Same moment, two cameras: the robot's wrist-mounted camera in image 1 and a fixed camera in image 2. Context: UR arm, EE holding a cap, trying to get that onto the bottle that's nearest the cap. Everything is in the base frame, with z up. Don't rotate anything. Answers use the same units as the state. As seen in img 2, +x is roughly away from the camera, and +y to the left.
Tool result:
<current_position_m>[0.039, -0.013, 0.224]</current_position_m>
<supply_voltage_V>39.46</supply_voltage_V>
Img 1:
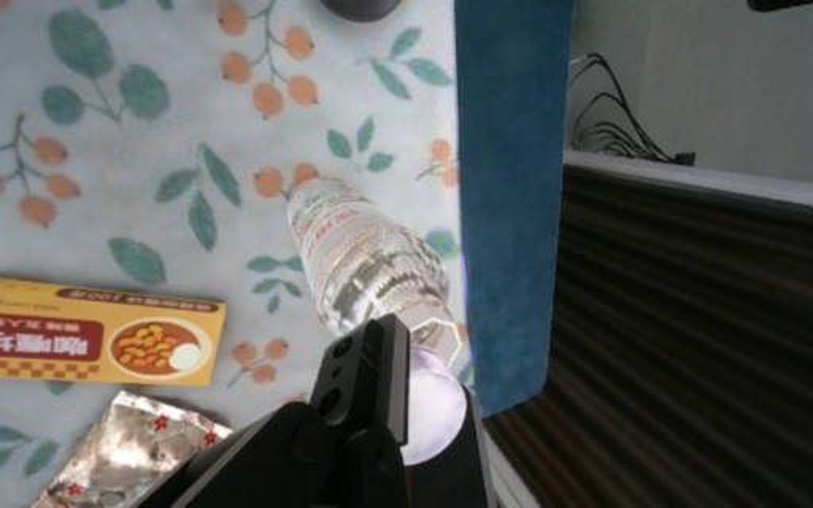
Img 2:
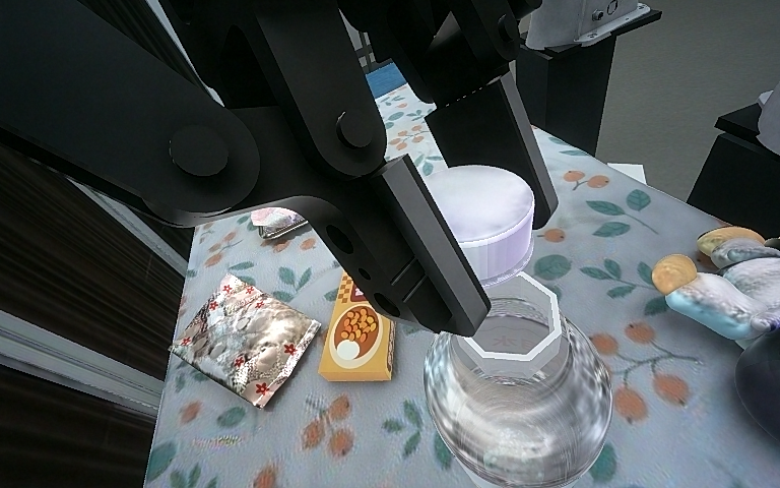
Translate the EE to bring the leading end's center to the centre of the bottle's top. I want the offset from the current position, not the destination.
[-0.013, -0.006, -0.012]
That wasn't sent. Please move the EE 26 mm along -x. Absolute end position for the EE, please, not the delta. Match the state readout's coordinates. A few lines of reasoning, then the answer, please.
Now at [0.039, -0.013, 0.224]
Move by [-0.026, 0.000, 0.000]
x: 0.039 - 0.026 = 0.013
y: -0.013 + 0.000 = -0.013
z: 0.224 + 0.000 = 0.224
Answer: [0.013, -0.013, 0.224]
